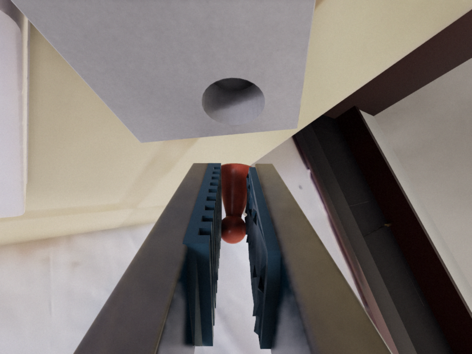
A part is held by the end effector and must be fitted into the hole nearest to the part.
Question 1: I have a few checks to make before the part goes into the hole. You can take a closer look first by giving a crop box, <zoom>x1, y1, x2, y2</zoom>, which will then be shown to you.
<zoom>140, 40, 370, 270</zoom>
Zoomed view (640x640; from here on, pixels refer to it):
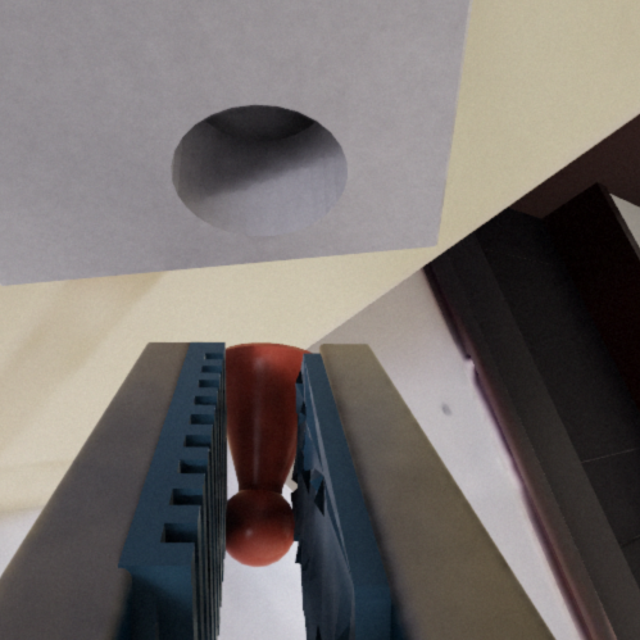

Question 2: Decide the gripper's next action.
Tilt the part's back end 4 degrees right and 5 degrees to the near side, pivoting on its leading end. Move the part 1.4 mm left and 25.5 mm to the near side. Then push it straight in.
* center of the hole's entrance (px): x=259, y=178
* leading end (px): x=270, y=367
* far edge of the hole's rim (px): x=259, y=236
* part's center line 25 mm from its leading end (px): x=255, y=555
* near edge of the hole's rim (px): x=258, y=104
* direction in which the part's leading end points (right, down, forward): [0.08, -0.93, 0.36]
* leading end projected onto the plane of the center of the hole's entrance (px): x=270, y=310
